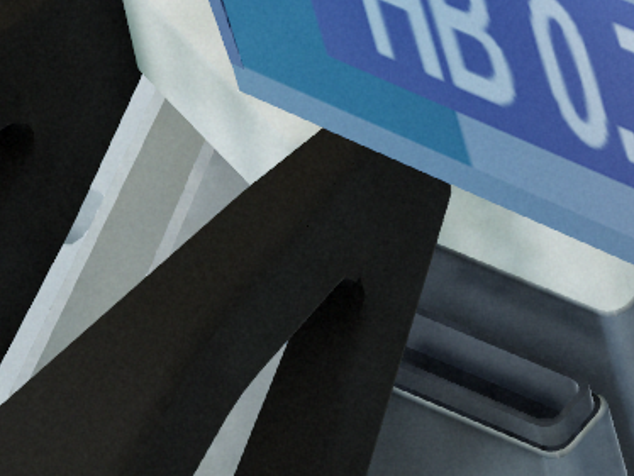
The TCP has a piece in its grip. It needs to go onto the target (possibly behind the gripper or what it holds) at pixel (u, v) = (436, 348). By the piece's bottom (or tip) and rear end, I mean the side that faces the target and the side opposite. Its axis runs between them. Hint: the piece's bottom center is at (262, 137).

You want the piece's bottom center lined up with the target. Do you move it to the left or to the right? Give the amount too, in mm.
right, 9.2 mm
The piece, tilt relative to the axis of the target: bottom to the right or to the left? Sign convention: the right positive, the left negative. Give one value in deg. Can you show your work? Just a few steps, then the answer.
Bottom at (262, 137)
10 mm back along its center line: (244, 50)
If it were straight, that would be at (237, 55)
The difference has a component of 8.0 px to the right
At about 11.76 px/mm, that's 8.0 / 11.76 = 0.7 mm
Its rear end leans asin(0.7 / 10) = 4° that way, so its bottom points to the left
So: -4
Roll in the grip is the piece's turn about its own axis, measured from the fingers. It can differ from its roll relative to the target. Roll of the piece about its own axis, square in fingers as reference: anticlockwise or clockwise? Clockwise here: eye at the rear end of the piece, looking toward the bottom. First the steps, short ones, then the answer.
Across its bottom, its midline runs from (221, 158) to (303, 116)
Square in the fingers, that would run from (232, 165) to (293, 110)
So it's rolled about 19° clockwise
So: clockwise
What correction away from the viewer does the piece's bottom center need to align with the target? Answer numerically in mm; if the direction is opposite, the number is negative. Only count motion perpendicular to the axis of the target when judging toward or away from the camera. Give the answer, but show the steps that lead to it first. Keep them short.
Bottom at (262, 137), target at (436, 348)
Gap along the axis ≈ 19.4 mm
Pushed straight on, it lands at (309, 291)
Its miss has a component of 91.3 px away from the viewer
Scale that way ≈ 8.07 px/mm
Offset = 91.3 / 8.07 = 11.3 mm
So: -11.3
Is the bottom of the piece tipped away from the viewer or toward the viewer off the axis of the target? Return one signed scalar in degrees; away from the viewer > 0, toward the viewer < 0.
-2
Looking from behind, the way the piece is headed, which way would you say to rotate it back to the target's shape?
Counterclockwise.
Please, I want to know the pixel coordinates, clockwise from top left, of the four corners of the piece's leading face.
(130, 64), (211, 24), (398, 213), (316, 256)
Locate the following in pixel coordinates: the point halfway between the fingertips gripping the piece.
(266, 62)
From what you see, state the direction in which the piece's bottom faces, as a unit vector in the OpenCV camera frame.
[0.12, 0.75, 0.65]
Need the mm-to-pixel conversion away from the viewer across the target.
8.2
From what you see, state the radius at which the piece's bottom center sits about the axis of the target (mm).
14.6 mm
